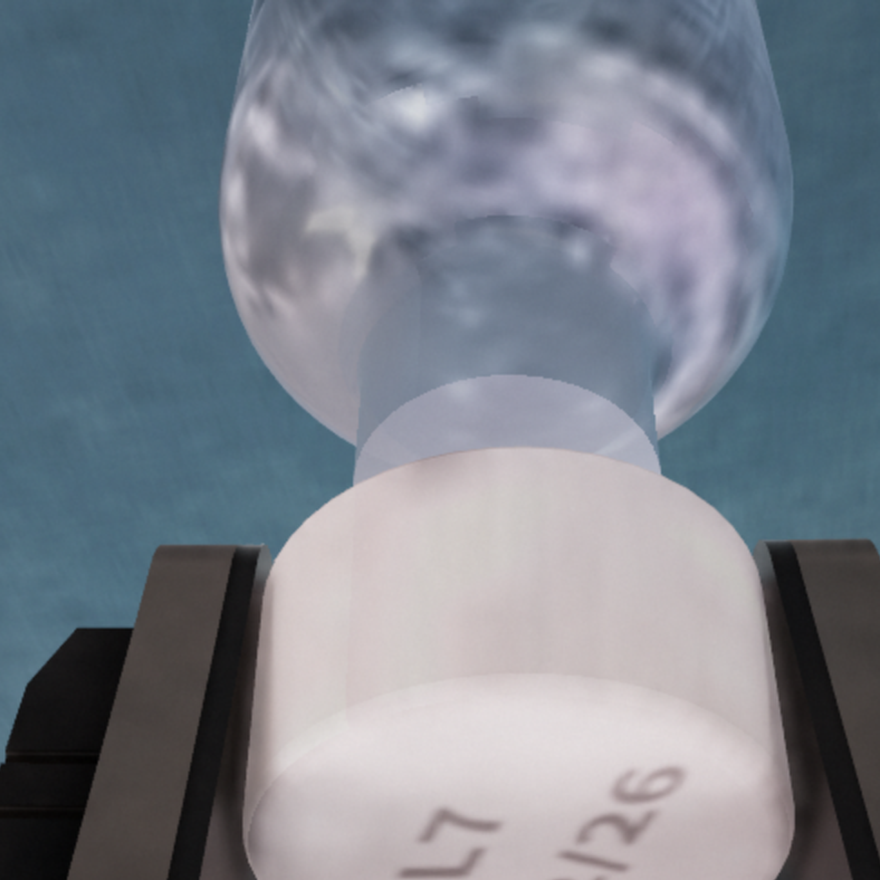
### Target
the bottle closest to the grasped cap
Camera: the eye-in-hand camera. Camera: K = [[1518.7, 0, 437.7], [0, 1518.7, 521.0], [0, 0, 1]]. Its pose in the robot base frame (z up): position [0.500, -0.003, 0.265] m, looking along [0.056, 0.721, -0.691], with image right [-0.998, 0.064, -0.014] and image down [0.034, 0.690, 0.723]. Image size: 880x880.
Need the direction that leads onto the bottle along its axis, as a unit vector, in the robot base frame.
[0.00, 0.00, -1.00]

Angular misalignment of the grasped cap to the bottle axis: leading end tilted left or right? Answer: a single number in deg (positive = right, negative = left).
-1

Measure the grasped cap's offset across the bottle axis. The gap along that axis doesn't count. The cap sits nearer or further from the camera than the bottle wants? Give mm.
Nearer, 15.6 mm.

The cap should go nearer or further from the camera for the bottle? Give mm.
Further, 15.6 mm.

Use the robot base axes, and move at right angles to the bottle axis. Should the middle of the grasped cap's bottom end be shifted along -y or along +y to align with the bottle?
+y

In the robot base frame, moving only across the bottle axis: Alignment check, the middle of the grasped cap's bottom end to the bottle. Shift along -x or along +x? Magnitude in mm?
0.3 mm +x

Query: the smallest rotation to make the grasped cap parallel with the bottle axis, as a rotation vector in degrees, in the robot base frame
[1, 1, 0]

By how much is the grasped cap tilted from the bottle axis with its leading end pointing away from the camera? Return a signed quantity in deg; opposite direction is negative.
-1

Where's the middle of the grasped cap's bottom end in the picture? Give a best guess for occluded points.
(511, 622)

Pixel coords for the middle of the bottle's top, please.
(507, 492)

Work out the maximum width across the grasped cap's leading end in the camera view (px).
500

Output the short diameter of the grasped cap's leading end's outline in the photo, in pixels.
318

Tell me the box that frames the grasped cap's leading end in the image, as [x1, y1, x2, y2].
[262, 444, 762, 762]

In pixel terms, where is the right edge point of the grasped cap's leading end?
(761, 615)

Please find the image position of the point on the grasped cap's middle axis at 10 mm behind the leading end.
(515, 751)

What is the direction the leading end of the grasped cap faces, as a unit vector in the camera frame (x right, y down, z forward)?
[0.00, -0.73, 0.68]

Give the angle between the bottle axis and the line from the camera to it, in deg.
45

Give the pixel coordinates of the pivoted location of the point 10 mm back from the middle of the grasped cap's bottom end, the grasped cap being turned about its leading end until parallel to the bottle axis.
(514, 750)

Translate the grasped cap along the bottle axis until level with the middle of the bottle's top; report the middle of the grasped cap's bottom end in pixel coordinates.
(504, 350)

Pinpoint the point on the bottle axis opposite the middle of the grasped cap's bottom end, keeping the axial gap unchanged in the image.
(513, 761)

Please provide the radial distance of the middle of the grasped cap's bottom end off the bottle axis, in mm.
15.6
